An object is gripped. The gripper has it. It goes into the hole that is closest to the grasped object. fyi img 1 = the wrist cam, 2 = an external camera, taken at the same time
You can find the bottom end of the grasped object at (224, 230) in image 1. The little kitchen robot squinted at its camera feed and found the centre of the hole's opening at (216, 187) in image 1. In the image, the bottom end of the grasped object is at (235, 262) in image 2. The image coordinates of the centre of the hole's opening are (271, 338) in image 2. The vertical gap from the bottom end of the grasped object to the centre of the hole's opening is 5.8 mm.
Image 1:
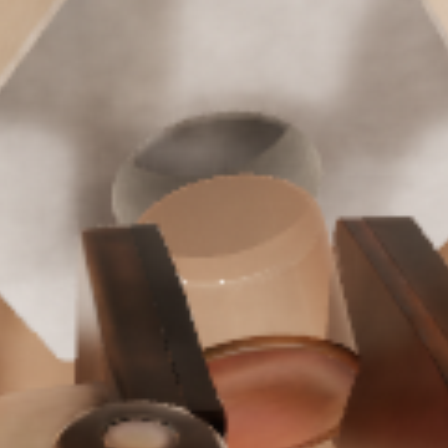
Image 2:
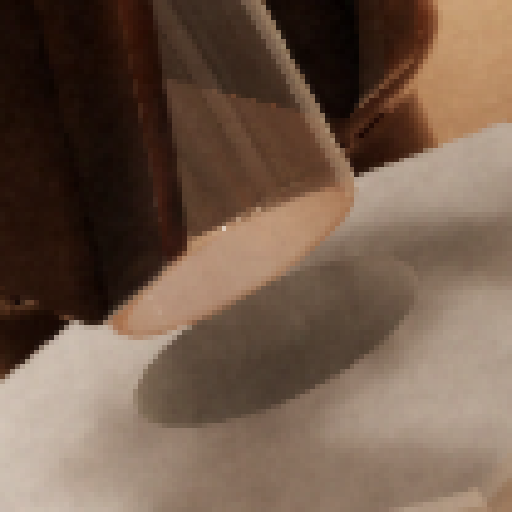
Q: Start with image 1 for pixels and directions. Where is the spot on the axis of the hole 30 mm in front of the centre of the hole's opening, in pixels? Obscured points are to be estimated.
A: (264, 436)

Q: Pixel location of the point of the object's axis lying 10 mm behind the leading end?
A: (240, 318)

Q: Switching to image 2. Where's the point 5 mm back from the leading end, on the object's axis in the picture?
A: (195, 196)

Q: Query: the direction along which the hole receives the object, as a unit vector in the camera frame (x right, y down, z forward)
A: [0.47, 0.81, 0.34]

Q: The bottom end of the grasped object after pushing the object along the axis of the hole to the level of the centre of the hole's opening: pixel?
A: (271, 337)

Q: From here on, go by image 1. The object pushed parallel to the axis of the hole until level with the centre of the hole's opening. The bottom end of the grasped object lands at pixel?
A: (215, 187)

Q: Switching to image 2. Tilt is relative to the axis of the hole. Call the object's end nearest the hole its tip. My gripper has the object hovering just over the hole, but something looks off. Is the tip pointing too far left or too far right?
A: Too far right.

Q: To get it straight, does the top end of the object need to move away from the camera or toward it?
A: Toward

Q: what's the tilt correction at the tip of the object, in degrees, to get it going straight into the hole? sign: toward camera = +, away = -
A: -4°
